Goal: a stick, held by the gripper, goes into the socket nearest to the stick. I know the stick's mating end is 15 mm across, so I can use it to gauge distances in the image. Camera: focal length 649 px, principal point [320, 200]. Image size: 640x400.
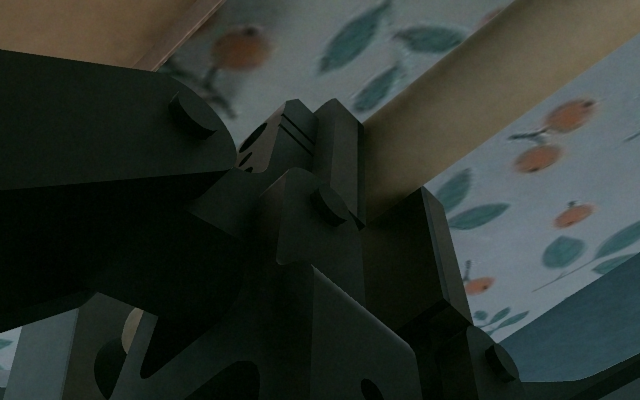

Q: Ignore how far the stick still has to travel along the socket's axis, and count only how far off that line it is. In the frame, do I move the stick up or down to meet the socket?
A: down
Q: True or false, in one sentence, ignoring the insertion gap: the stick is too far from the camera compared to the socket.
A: True, it is too far from the camera.
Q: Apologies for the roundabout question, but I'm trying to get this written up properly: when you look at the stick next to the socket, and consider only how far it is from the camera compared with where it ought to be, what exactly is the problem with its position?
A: It's too far from the camera
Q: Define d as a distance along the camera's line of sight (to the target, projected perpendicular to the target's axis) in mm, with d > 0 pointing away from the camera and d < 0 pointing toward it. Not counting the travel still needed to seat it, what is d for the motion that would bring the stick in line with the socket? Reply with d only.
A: -3.3
